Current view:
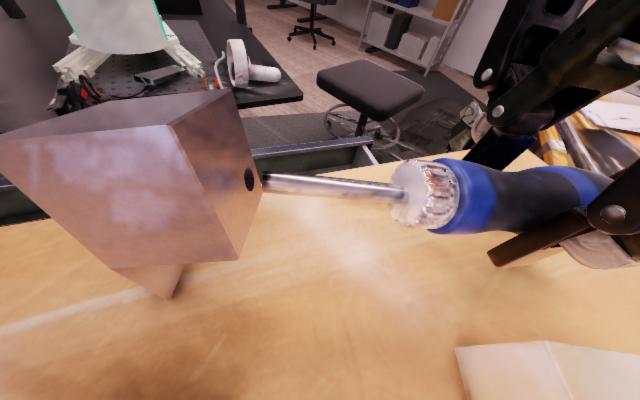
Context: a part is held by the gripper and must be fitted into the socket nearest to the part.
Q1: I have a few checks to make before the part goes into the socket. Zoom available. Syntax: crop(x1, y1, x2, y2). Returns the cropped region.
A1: crop(180, 110, 330, 260)
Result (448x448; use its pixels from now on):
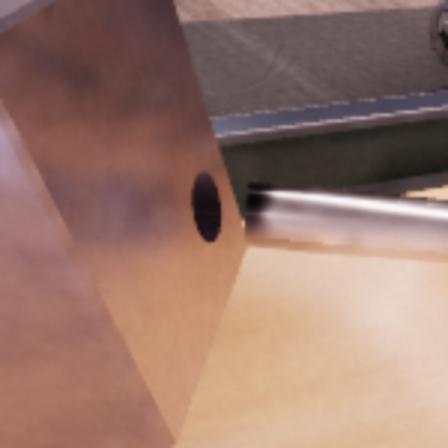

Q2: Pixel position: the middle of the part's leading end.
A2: [245, 213]

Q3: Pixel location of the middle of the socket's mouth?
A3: [207, 207]

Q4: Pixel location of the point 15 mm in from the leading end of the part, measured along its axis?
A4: [372, 224]

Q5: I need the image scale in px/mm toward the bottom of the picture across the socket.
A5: 8.3

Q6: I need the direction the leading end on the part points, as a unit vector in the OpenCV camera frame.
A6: [-0.97, -0.07, -0.24]

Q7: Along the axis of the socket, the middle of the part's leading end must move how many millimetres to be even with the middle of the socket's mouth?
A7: 5.6 mm

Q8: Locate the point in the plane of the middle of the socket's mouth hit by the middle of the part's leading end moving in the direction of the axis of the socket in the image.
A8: [199, 217]

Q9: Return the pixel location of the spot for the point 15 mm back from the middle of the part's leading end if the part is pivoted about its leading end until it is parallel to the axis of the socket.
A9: [373, 203]

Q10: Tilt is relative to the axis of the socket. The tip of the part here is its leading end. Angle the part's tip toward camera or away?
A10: away

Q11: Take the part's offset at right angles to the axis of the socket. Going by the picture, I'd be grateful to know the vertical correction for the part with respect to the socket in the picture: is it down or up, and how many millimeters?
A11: Up, 1.1 mm

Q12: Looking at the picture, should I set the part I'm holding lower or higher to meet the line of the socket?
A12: higher

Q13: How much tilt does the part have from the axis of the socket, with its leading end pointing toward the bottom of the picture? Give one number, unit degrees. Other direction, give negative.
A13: -10

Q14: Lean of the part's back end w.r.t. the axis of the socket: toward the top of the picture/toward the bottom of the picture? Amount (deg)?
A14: 10° down

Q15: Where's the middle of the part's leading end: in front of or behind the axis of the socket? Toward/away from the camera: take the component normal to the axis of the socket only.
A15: In front
